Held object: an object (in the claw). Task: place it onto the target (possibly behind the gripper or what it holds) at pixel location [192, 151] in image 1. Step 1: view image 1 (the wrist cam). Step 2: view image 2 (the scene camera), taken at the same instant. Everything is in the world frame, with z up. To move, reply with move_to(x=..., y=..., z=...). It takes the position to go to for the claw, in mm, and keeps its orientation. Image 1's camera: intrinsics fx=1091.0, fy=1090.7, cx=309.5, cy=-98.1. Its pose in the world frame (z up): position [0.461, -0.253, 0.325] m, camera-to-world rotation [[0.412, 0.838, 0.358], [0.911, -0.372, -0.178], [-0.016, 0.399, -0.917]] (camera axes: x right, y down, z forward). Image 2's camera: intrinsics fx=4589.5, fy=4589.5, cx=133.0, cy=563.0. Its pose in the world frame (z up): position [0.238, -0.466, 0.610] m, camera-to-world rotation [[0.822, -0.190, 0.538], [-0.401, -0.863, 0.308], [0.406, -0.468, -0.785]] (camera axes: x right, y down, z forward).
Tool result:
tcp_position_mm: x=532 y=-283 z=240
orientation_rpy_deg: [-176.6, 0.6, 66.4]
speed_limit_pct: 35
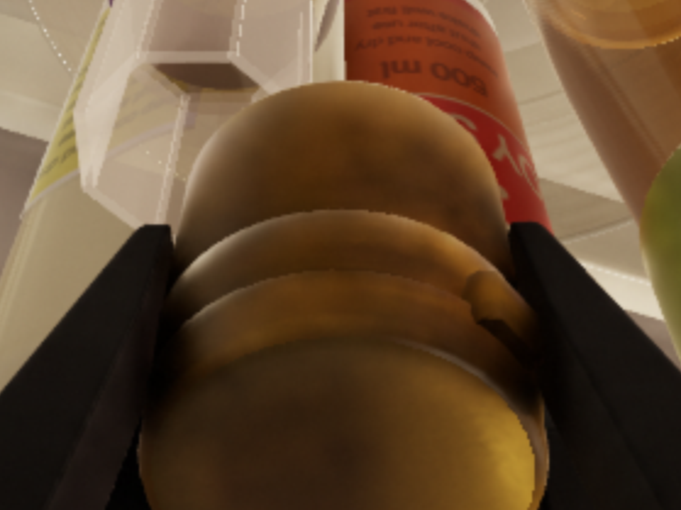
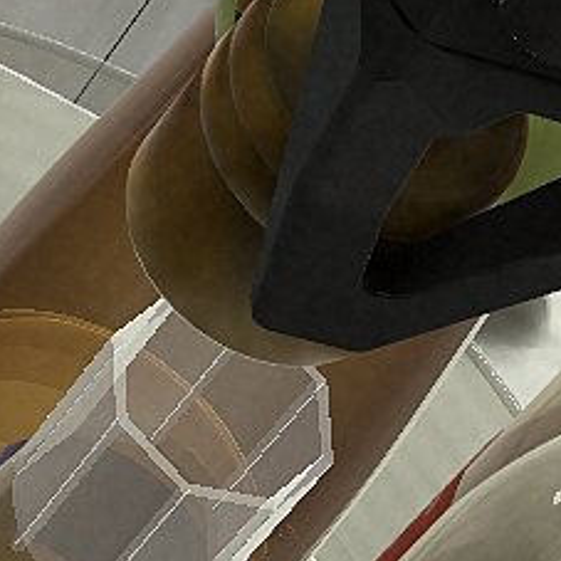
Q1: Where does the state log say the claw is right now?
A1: x=532 y=-283 z=240

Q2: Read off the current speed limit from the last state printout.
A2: 35%

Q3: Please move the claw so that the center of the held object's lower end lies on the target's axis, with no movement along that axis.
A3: move_to(x=524, y=-298, z=240)

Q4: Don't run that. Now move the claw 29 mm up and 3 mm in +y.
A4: move_to(x=532, y=-280, z=269)
